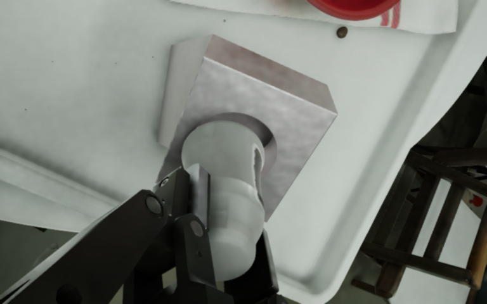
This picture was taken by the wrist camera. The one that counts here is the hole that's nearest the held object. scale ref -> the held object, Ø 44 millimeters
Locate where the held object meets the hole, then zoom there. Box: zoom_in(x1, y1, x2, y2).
zoom_in(60, 34, 330, 304)
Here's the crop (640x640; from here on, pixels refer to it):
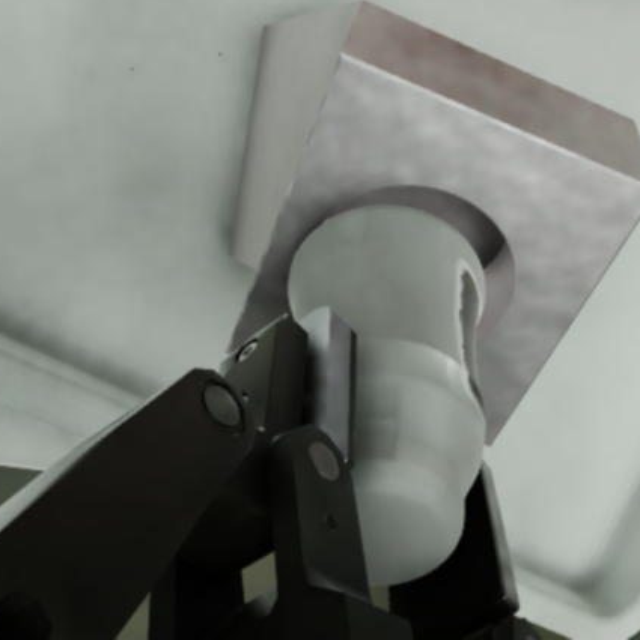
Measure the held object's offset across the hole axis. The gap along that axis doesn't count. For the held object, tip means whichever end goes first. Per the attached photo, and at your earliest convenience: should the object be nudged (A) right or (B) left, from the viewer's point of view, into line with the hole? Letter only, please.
A
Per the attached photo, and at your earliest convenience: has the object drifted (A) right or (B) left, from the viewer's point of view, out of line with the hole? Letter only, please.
B
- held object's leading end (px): (387, 288)
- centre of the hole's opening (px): (411, 277)
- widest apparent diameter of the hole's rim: 208 px
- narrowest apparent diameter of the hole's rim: 173 px
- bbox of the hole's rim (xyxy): [308, 185, 515, 359]
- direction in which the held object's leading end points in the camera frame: [-0.02, -0.55, 0.83]
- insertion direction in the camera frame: [0.05, -0.55, 0.83]
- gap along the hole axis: 5.5 mm
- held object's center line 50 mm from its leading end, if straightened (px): (361, 445)
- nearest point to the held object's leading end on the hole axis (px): (409, 291)
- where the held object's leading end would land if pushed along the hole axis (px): (389, 275)
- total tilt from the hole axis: 4 degrees
